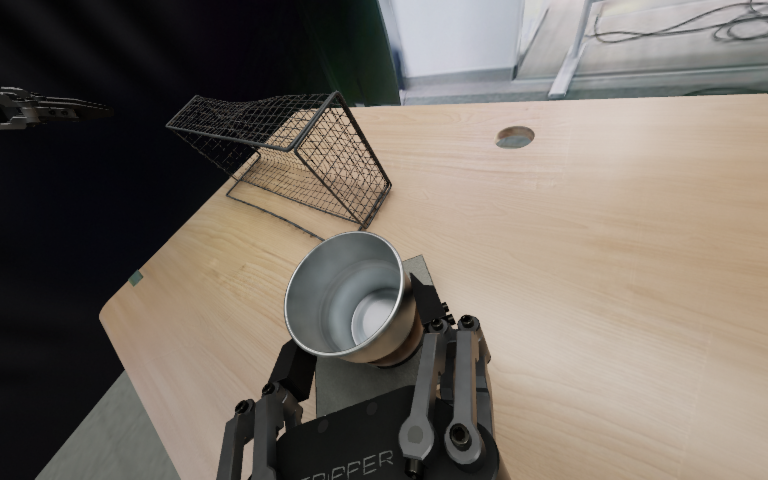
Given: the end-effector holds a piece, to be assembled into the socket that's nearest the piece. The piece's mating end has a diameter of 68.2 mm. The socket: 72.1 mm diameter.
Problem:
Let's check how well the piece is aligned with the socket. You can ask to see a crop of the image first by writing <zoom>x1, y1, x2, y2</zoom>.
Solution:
<zoom>290, 240, 470, 420</zoom>
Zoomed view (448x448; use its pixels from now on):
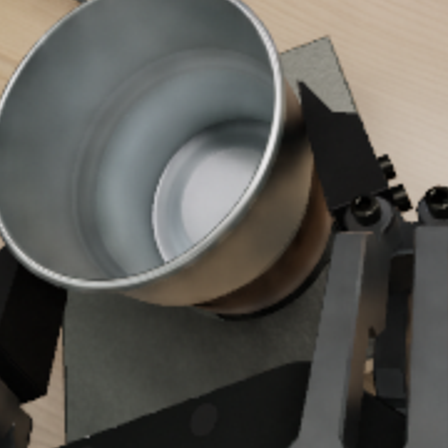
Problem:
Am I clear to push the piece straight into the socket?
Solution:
Yes. It's lined up and straight, so guide it straight in.
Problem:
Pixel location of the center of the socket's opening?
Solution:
[238, 204]
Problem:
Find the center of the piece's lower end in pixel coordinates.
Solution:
[236, 204]
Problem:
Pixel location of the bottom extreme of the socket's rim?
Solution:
[239, 320]
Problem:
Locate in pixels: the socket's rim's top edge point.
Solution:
[238, 108]
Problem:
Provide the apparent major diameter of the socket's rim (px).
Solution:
216 px
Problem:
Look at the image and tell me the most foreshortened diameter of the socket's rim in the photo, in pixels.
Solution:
193 px
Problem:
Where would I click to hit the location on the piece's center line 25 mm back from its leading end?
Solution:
[210, 183]
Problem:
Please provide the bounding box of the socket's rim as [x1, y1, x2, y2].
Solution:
[145, 107, 342, 320]
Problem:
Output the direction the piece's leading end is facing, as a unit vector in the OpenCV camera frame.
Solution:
[0.32, 0.53, 0.79]
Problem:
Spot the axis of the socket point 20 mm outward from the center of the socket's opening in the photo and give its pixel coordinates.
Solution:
[219, 187]
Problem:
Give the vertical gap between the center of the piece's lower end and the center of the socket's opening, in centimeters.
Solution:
0.24 cm
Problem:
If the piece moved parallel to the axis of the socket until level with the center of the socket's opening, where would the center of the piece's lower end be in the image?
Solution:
[238, 205]
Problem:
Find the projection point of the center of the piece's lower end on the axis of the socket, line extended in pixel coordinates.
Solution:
[236, 202]
